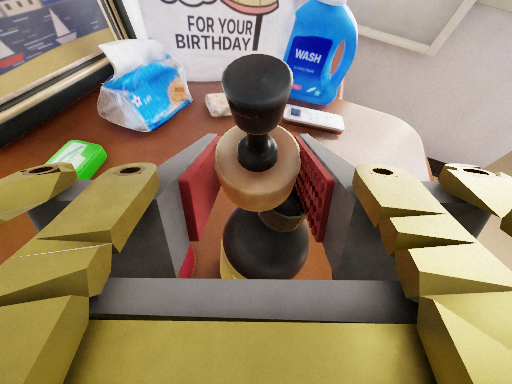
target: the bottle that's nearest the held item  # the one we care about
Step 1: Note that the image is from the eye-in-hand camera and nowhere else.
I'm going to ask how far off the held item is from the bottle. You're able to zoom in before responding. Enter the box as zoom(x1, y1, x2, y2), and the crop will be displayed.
zoom(130, 30, 360, 260)
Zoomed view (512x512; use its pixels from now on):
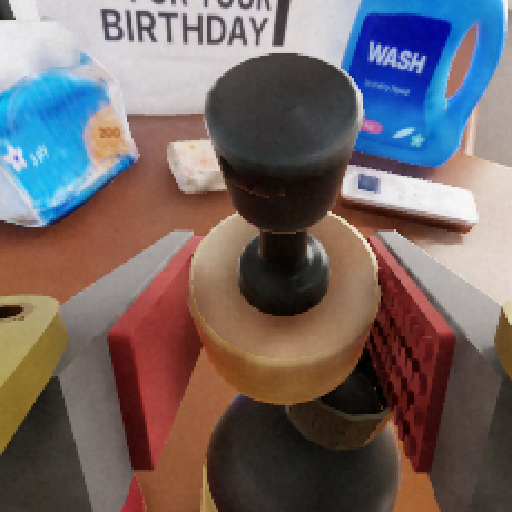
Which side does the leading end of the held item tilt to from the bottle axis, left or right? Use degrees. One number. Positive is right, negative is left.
5
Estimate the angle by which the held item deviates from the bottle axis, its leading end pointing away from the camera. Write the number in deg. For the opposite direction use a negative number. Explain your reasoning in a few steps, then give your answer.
Leading end at [283, 330]
50 mm back along its center line: [283, 155]
If it were straight, that would be at [339, 114]
The difference has a component of 46.4 px towards the camera
At about 3.88 px/mm, that's 46.4 / 3.88 = 12.0 mm
Its top leans asin(12.0 / 50) = 14° that way, so its leading end points away from the camera
Answer: 14
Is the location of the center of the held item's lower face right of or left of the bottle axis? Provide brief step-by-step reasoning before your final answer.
Leading end at [283, 330], bottle at [351, 367]
Gap along the axis ≈ 15.1 mm
Pushed straight on, it lands at [274, 366]
Its miss has a component of 72.9 px left
Scale that way ≈ 3.8 px/mm
Offset = 72.9 / 3.8 = 19.2 mm
Answer: left
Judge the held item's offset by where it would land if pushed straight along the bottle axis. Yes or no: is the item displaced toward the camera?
Yes
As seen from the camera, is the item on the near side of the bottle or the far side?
near
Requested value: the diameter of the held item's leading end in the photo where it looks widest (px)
160 px
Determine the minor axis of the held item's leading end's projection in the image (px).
142 px
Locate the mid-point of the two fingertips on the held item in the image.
[283, 283]
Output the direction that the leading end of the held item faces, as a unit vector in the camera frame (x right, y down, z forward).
[0.01, 0.40, 0.92]
